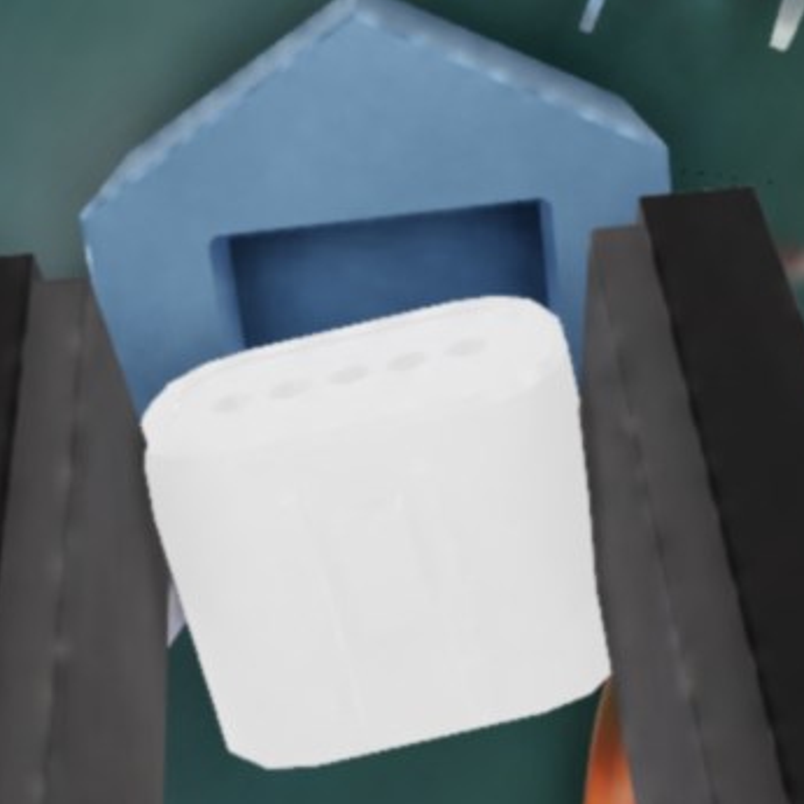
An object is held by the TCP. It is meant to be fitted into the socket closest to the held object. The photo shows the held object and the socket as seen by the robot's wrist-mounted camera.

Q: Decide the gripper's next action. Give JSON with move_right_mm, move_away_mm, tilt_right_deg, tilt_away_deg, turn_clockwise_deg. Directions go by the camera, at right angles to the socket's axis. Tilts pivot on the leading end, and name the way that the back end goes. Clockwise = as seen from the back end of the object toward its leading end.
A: {"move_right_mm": 0.9, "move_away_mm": -2.3, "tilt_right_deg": 0, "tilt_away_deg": -1, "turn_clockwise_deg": 7}
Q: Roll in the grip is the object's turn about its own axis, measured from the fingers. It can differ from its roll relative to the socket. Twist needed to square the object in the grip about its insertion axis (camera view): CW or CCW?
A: CW
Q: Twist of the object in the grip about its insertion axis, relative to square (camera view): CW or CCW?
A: CCW
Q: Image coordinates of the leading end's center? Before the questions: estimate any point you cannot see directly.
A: (386, 461)
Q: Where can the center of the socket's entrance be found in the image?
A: (395, 343)
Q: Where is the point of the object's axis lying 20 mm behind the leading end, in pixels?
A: (389, 596)
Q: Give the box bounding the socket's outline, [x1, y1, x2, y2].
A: [206, 196, 574, 485]
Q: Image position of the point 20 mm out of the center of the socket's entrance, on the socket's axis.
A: (398, 432)
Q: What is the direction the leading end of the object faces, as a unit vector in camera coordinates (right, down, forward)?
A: [-0.06, -0.27, 0.96]
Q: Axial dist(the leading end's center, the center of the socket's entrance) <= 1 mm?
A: No
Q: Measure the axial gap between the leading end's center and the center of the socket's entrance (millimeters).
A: 20.2 mm
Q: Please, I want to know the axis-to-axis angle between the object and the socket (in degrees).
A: 1°
